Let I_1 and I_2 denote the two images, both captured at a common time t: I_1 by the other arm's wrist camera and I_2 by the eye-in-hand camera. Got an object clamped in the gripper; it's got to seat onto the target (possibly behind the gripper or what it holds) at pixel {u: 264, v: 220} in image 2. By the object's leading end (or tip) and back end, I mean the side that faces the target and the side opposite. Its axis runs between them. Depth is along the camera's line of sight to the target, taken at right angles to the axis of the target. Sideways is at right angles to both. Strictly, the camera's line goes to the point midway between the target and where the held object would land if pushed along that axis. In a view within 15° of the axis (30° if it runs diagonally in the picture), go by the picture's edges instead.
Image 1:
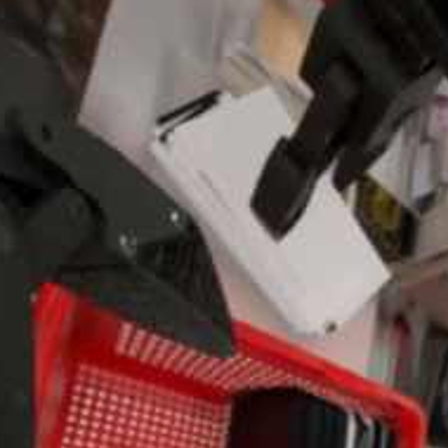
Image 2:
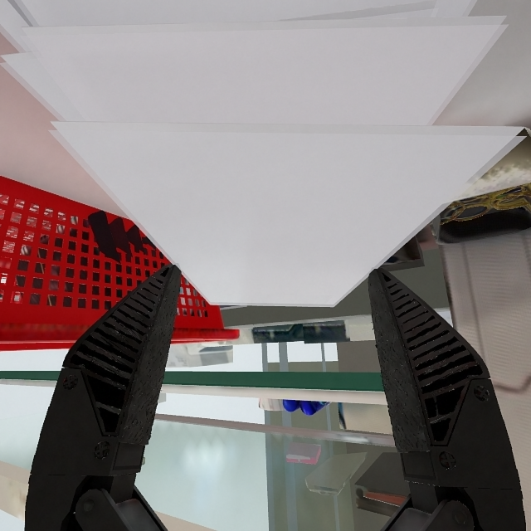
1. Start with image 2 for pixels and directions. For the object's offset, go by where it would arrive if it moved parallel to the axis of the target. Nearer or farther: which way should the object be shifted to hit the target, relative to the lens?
Nearer
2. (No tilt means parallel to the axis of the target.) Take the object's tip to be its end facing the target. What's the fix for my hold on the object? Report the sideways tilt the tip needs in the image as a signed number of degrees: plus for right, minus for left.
-4°
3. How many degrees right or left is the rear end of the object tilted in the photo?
4° left.
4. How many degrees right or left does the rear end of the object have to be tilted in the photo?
4° right.
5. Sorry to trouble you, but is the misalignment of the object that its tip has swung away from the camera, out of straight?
Yes
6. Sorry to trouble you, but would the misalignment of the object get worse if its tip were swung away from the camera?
Yes
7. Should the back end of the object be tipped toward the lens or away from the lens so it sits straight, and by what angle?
Away from the lens, 3°
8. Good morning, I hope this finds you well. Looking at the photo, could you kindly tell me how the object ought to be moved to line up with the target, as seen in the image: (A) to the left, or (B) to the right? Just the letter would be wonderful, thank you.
A
